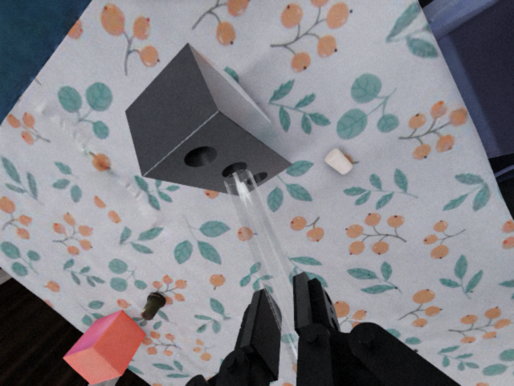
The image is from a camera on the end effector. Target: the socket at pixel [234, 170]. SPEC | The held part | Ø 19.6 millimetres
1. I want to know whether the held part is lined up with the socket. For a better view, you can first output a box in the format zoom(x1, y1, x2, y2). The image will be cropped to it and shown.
zoom(150, 110, 330, 290)
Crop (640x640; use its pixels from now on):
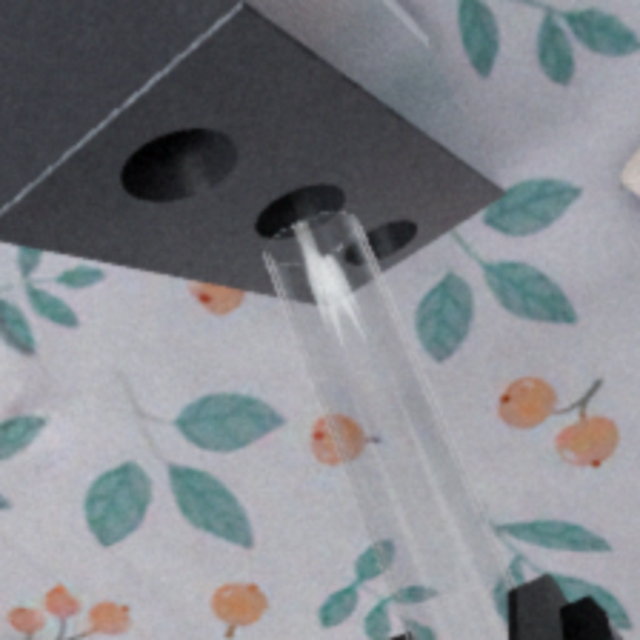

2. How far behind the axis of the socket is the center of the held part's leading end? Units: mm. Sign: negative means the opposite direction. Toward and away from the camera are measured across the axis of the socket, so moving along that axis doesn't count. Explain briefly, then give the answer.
Leading end at (311, 239), socket at (300, 212)
Gap along the axis ≈ 13.2 mm
Pushed straight in, it lands at (287, 184)
Its miss has a component of 31.4 px toward the viewer
Scale that way ≈ 2.29 px/mm
Offset = 31.4 / 2.29 = 13.7 mm
Final answer: -13.7

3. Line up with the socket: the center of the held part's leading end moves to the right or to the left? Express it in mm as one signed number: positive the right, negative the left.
0.1

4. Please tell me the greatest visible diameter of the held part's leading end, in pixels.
101 px

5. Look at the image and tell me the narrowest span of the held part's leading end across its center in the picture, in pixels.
43 px

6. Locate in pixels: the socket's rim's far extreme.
(308, 231)

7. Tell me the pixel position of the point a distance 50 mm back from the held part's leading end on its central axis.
(410, 484)

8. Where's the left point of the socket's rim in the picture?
(256, 231)

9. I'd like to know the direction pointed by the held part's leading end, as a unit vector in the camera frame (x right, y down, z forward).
[-0.37, -0.87, 0.33]

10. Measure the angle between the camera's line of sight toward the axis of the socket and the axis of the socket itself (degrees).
63 degrees
